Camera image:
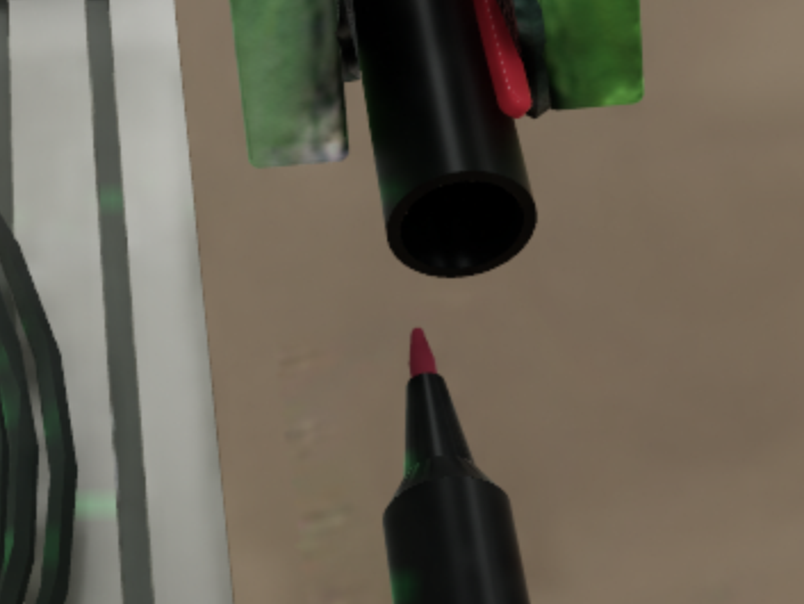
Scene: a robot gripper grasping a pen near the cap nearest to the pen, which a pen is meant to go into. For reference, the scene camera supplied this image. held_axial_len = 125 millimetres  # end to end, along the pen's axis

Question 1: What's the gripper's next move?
Move the pen 4.5 mm right and 3.3 mm towards the camera. Then slide it straight in.
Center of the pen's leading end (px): [416, 329]
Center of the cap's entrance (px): [461, 226]
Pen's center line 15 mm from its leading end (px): [445, 502]
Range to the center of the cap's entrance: 14.5 cm
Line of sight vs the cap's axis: 47 degrees
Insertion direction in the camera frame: [-0.12, -0.75, 0.64]
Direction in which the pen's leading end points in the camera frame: [-0.11, -0.77, 0.63]
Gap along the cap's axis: 5.8 mm
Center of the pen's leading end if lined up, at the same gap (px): [474, 286]
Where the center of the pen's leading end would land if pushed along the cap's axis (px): [406, 268]
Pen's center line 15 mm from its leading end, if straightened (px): [446, 499]
